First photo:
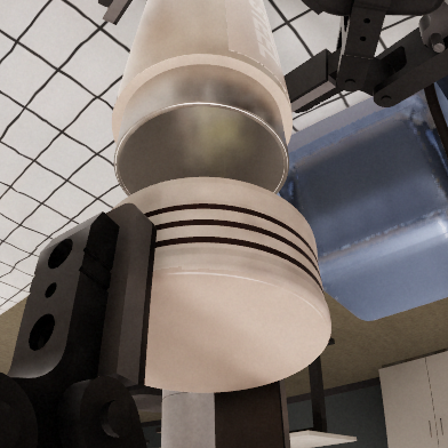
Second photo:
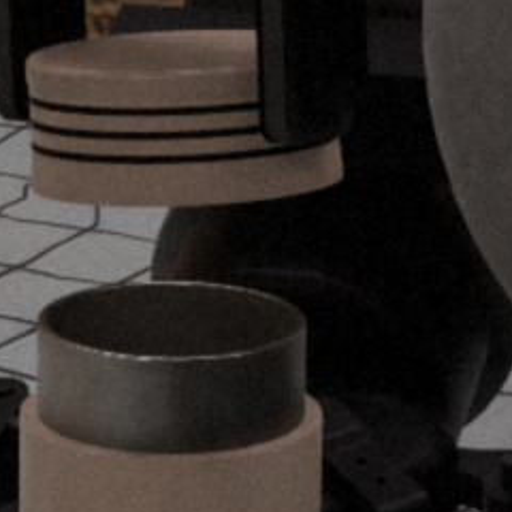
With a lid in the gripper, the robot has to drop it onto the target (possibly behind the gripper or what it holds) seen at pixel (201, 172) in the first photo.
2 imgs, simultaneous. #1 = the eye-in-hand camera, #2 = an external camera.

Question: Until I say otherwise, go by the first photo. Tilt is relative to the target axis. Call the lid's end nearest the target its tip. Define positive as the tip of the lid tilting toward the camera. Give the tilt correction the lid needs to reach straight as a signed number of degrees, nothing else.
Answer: 7.3
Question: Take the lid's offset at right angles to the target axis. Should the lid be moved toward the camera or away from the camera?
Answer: toward the camera
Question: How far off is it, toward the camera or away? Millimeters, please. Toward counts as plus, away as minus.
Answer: -5.6 mm
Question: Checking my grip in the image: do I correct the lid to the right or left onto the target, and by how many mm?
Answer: Left, 1.0 mm
